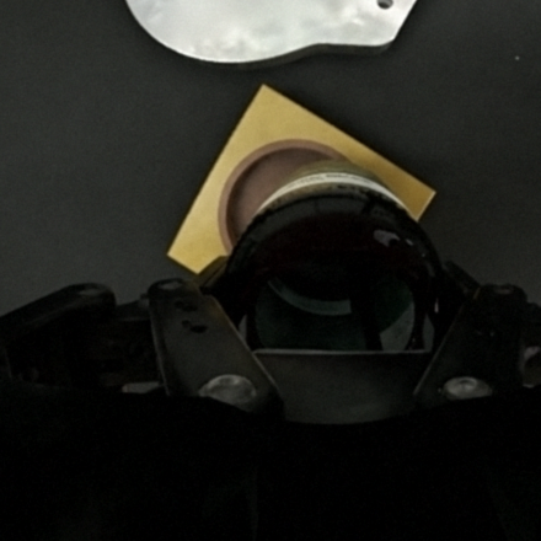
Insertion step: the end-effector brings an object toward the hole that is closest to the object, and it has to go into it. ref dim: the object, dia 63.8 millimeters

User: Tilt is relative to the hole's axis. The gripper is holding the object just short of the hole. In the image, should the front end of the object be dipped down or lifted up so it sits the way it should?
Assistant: down
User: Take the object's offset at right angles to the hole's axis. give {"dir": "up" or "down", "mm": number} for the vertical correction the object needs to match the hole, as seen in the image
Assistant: {"dir": "up", "mm": 4}
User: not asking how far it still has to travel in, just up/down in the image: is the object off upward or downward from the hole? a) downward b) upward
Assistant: a
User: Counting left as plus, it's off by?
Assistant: -17 mm
